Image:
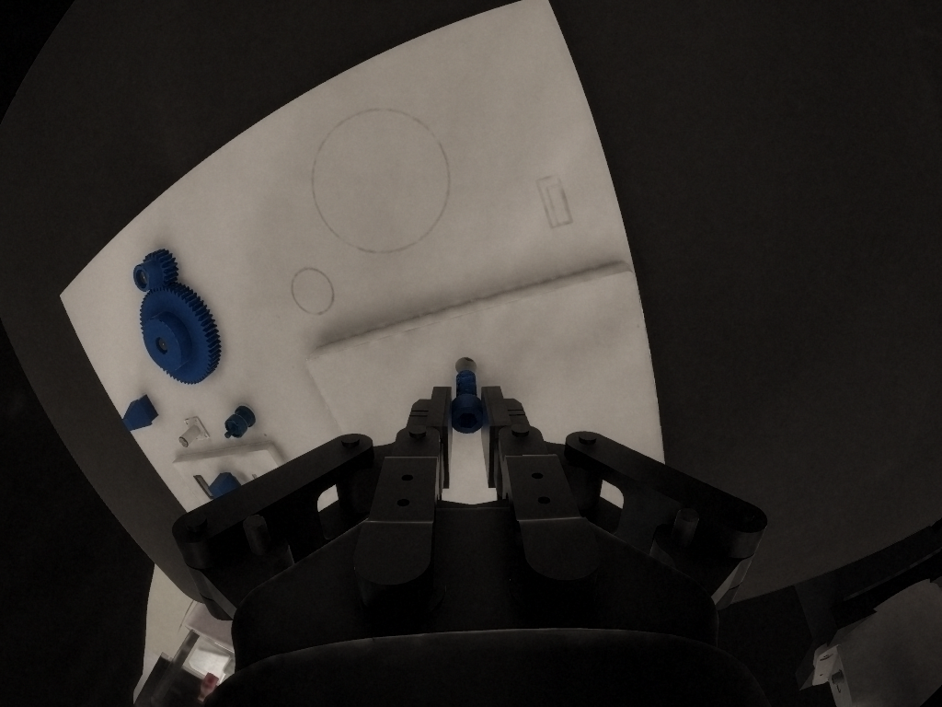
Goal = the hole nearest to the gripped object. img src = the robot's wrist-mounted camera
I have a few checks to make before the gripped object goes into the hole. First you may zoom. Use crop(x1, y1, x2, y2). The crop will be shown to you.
crop(420, 330, 520, 430)
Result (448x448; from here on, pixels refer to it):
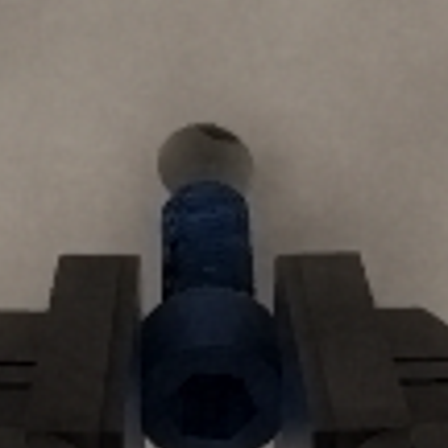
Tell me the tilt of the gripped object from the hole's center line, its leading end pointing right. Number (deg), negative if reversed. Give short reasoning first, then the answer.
Leading end at (205, 214)
20 mm back along its center line: (208, 343)
If it were straight, that would be at (164, 330)
The difference has a component of 45.8 px right
At about 11.9 px/mm, that's 45.8 / 11.9 = 3.8 mm
Its rear end leans asin(3.8 / 20) = 11° that way, so its leading end points left
=> -11
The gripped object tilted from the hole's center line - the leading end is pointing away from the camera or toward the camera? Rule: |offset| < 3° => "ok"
ok
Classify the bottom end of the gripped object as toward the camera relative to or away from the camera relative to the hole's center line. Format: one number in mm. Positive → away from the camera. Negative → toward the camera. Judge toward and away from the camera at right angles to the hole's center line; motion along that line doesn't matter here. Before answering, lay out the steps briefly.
Leading end at (205, 214), hole at (205, 168)
Gap along the axis ≈ 2.8 mm
Pushed straight in, it lands at (209, 200)
Its miss has a component of 28.9 px away from the camera
Scale that way ≈ 9.14 px/mm
Offset = 28.9 / 9.14 = 3.2 mm
=> 3.2
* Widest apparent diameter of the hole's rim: 96 px
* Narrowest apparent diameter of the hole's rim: 82 px
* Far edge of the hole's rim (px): (191, 207)
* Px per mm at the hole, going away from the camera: 9.2
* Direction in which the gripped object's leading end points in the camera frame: [-0.02, -0.50, 0.87]
